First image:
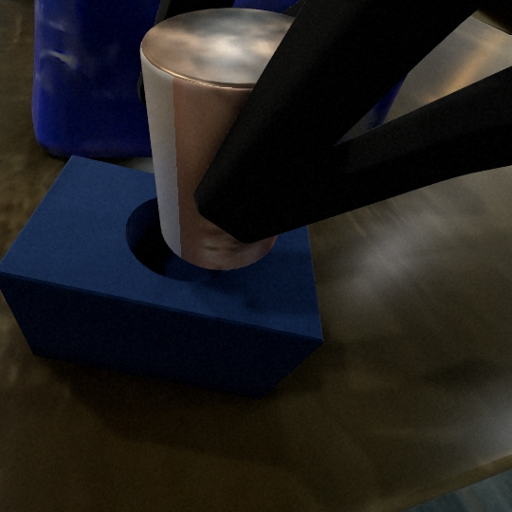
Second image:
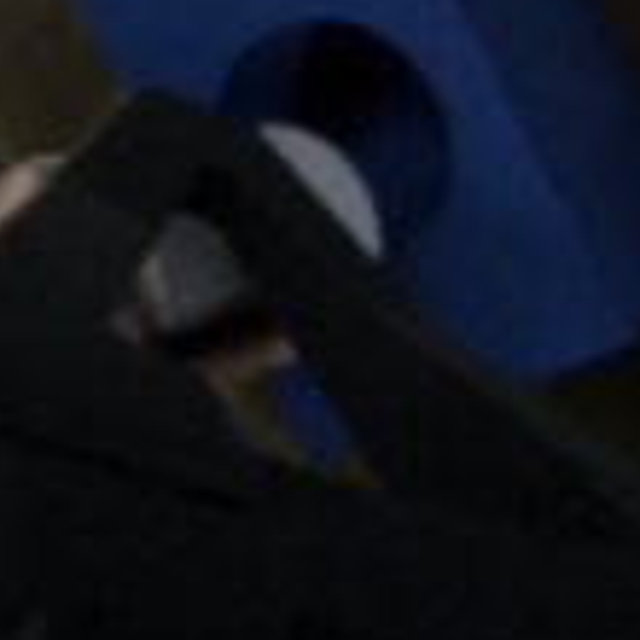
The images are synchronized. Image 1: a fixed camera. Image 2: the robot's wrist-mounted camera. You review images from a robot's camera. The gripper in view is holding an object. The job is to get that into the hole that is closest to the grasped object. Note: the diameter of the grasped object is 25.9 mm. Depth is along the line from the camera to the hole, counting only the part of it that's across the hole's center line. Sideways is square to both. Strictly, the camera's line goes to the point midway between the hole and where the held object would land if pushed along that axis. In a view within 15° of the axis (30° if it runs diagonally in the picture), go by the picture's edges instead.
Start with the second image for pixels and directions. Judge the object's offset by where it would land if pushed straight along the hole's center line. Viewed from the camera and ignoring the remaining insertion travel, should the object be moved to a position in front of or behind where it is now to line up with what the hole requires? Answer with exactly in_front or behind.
in_front

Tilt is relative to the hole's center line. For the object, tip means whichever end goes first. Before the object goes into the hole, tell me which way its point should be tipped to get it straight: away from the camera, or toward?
Away

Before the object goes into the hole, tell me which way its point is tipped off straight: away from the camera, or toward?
Toward

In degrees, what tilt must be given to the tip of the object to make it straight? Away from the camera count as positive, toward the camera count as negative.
+3°

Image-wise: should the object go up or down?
Up

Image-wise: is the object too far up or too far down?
Too far down

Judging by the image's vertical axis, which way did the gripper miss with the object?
Down

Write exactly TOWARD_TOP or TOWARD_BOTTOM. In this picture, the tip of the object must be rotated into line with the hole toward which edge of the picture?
TOWARD_TOP

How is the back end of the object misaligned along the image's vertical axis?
Tilted up
